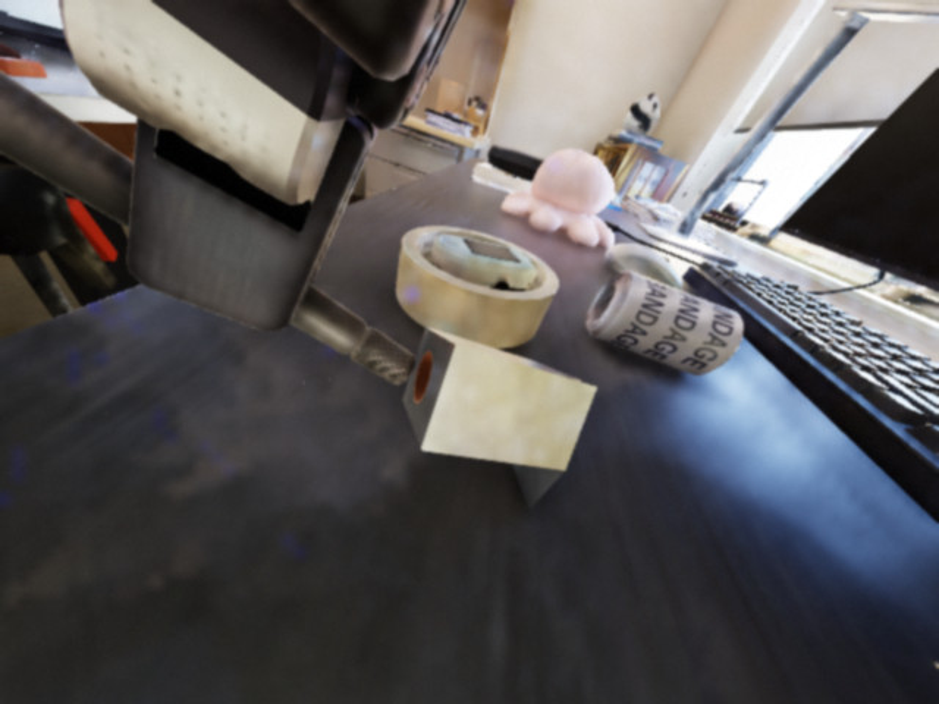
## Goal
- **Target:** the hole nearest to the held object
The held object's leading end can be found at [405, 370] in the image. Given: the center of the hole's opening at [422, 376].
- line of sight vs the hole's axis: 75 degrees

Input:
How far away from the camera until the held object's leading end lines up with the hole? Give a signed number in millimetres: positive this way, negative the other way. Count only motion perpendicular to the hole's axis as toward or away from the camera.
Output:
0

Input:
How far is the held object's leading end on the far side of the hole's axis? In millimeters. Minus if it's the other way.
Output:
0
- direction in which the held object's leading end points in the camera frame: [0.65, 0.53, 0.54]

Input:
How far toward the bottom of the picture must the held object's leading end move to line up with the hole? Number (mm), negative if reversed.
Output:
0

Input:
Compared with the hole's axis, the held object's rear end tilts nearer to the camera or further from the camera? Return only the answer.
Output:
nearer

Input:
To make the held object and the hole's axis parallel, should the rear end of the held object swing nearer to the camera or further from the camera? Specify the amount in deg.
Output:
further, 14 degrees
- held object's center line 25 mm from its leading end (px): [314, 312]

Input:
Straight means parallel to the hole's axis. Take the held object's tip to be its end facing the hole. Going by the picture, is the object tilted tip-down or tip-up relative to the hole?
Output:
tip-down

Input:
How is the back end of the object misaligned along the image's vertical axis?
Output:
Tilted up
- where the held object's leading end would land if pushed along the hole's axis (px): [422, 374]
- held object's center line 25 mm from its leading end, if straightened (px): [298, 343]
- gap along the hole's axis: 5 mm
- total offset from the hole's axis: 0 mm
